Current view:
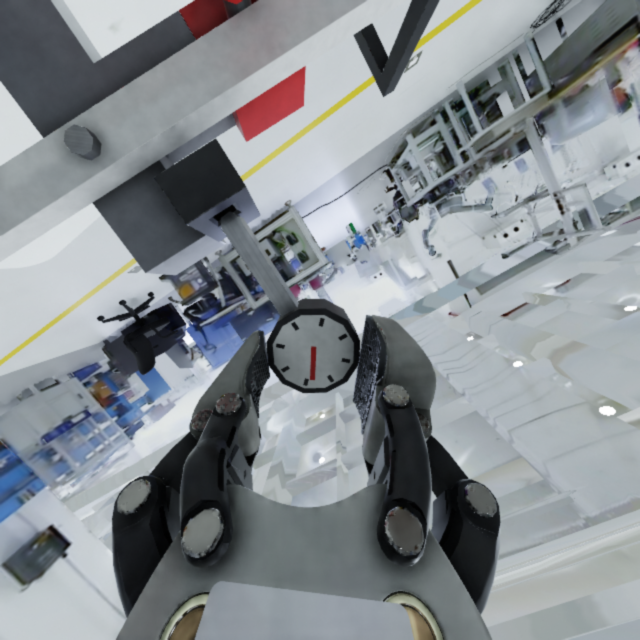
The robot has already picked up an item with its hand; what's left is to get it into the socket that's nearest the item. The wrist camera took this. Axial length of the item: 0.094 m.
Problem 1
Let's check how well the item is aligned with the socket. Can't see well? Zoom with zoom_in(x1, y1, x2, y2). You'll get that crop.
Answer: zoom_in(180, 170, 300, 290)
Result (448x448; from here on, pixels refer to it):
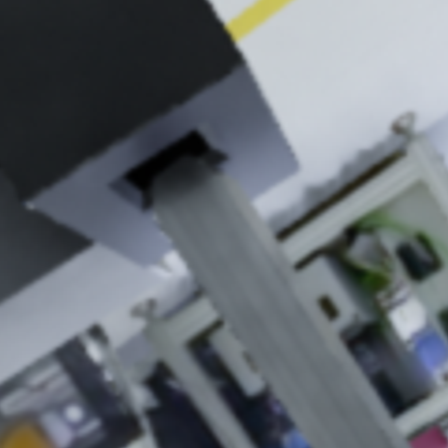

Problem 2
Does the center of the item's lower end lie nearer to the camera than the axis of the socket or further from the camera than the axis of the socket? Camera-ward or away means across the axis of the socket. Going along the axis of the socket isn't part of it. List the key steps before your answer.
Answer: Leading end at [176, 167], socket at [172, 169]
Gap along the axis ≈ 1.3 mm
Pushed straight in, it lands at [169, 157]
Its miss has a component of 12.3 px nearer to the camera
Scale that way ≈ 3.29 px/mm
Offset = 12.3 / 3.29 = 3.7 mm
Answer: Nearer

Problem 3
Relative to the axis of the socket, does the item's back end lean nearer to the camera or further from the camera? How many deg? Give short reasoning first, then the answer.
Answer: If it were straight, the item would be seen about 71° from end-on
It's seen about 76° from end-on
Its back end leans 76 - 71 = 5° further from the camera, so its leading end points nearer to the camera
Answer: Further, 5 degrees

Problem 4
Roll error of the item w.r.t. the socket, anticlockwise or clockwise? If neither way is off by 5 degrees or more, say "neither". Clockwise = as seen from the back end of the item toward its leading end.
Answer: Anticlockwise
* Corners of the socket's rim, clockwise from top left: [111, 183], [203, 126], [227, 157], [145, 209]
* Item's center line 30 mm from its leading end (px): [324, 389]
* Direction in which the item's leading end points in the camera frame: [-0.52, -0.81, -0.26]
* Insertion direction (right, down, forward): [-0.53, -0.83, -0.18]
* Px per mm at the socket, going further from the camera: 3.2
